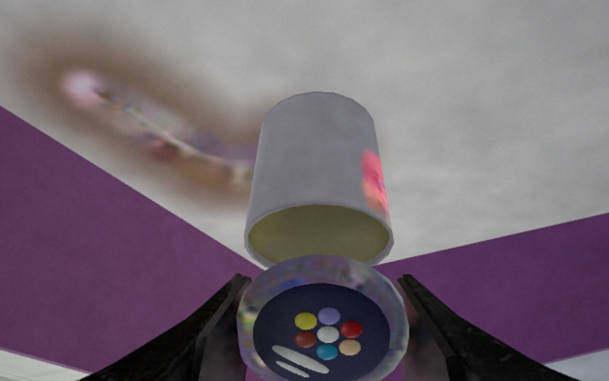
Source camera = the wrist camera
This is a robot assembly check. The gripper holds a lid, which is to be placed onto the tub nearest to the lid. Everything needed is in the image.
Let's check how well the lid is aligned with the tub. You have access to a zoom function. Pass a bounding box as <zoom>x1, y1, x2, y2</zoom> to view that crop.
<zoom>150, 91, 440, 381</zoom>
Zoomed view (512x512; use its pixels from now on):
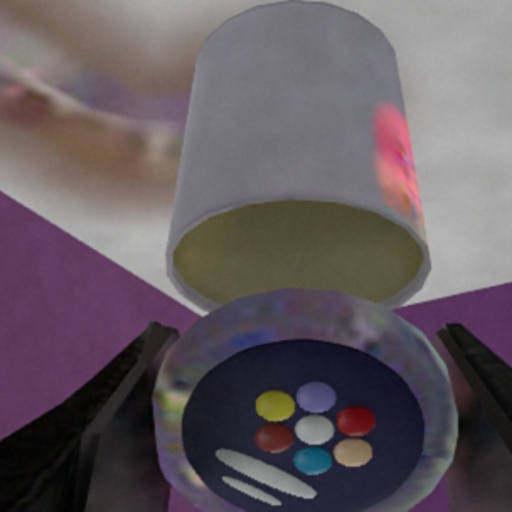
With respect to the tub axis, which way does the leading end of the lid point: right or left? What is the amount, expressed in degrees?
0°
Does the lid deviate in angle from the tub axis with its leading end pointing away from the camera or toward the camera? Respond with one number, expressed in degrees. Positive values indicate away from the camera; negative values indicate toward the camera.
26
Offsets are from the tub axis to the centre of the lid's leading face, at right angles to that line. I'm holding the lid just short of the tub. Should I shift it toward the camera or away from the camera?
I should shift it toward the camera.
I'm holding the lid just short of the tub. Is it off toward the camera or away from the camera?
It's off away from the camera.
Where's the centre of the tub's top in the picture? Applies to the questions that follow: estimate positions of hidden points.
(297, 271)
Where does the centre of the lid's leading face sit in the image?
(302, 411)
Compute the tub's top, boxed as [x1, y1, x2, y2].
[213, 226, 382, 310]
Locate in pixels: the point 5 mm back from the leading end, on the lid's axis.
(302, 434)
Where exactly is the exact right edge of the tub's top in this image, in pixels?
(383, 271)
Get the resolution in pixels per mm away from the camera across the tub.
3.0
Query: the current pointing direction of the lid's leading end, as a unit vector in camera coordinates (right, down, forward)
[0.03, -0.46, 0.89]
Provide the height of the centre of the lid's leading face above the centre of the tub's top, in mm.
20.6 mm
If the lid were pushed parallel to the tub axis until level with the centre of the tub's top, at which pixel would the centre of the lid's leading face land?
(301, 296)
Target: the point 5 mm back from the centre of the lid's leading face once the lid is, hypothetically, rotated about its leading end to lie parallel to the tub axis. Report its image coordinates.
(302, 442)
